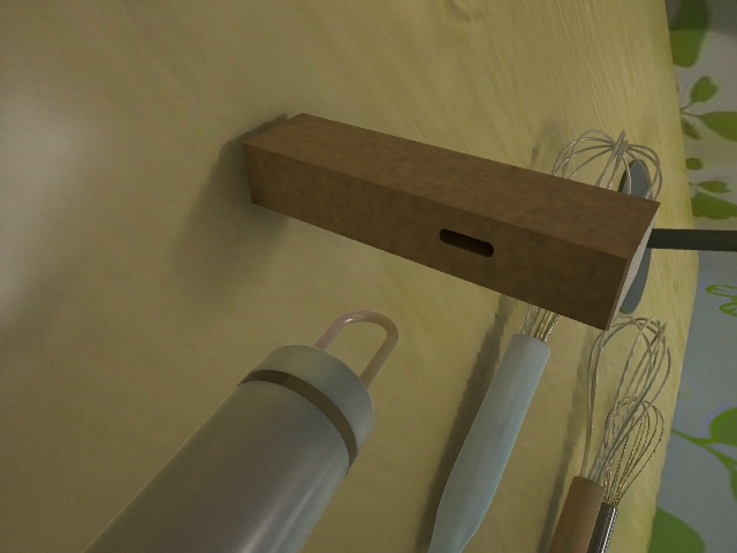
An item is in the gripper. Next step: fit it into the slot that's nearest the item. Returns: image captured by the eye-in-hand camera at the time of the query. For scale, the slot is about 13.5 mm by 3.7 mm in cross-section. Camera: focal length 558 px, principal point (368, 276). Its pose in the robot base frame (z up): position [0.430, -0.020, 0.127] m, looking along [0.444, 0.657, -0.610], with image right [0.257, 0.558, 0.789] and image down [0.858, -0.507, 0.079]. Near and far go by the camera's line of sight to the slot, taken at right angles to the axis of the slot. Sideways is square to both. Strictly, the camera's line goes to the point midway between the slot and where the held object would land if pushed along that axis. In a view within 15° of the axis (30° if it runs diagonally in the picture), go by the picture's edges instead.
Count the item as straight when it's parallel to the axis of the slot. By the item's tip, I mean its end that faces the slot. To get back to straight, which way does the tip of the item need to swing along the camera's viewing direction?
Toward the camera
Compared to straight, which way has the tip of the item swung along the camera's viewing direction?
Away from the camera
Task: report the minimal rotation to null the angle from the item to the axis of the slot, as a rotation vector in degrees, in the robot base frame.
[9, 0, 1]
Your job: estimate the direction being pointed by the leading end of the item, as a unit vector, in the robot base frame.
[0.01, 0.99, -0.16]
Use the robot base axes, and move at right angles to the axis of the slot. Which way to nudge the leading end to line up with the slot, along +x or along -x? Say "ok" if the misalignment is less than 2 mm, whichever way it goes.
+x
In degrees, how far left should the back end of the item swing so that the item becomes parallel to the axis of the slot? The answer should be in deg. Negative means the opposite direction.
5.4
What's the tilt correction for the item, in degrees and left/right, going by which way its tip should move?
5.4° right
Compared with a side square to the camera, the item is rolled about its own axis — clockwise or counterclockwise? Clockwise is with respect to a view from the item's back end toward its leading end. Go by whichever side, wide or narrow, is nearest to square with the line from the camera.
counterclockwise
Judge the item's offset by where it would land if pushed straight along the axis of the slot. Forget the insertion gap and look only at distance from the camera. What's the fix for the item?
Move it away from the camera.
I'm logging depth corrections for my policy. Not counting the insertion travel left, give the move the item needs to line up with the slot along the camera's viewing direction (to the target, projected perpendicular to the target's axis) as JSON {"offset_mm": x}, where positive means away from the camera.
{"offset_mm": 4.3}
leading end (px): (378, 314)
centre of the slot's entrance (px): (465, 242)
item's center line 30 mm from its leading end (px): (285, 437)
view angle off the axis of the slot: 39.5°
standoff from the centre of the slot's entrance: 35.8 mm
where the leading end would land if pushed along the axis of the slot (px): (468, 223)
